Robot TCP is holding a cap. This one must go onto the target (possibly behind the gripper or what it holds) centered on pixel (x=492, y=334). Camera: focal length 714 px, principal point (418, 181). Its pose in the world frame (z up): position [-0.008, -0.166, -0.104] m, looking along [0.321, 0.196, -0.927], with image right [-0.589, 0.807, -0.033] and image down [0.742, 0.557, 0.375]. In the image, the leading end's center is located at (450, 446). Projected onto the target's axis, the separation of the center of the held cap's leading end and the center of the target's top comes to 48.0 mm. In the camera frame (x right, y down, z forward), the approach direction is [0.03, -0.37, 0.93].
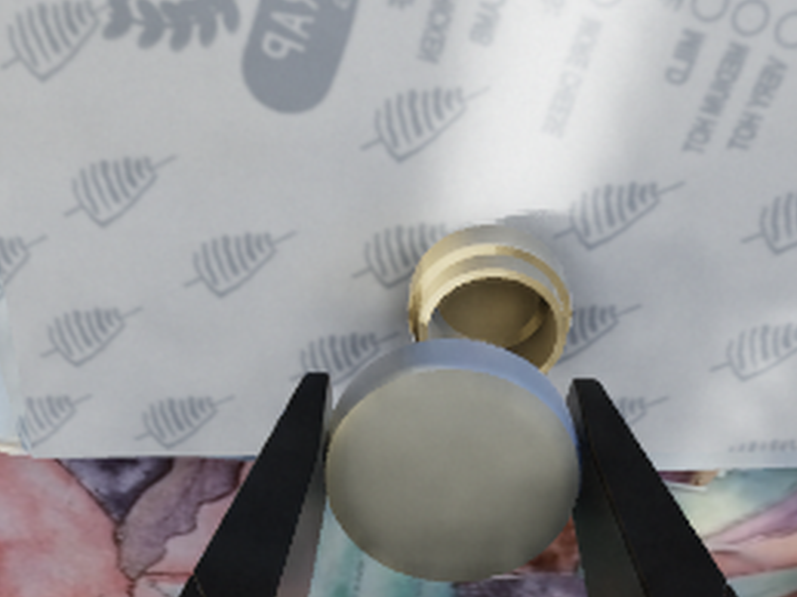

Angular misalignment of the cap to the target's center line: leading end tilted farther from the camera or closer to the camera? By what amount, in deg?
farther, 5 degrees
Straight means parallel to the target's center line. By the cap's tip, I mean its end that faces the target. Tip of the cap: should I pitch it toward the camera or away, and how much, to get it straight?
Toward, 5°
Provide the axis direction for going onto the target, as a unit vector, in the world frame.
[0.00, 0.00, -1.00]
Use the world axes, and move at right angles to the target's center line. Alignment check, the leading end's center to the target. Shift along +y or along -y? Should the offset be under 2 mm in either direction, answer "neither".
+y
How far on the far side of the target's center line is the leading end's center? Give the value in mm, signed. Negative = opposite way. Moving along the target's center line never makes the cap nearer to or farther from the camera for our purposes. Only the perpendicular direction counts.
-12
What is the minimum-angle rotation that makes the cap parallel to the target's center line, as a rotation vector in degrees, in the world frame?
[-3, 4, 0]
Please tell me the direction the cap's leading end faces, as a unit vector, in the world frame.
[0.08, 0.05, -1.00]
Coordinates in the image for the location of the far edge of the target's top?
(495, 394)
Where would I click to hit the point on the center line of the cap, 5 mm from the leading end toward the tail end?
(451, 467)
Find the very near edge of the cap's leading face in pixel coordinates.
(442, 336)
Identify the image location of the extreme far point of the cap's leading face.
(458, 545)
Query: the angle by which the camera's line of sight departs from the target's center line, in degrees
34 degrees
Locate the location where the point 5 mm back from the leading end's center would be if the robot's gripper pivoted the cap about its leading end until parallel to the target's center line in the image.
(450, 469)
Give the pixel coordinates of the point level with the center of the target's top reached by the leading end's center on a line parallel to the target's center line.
(448, 291)
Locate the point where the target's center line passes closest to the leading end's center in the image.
(510, 500)
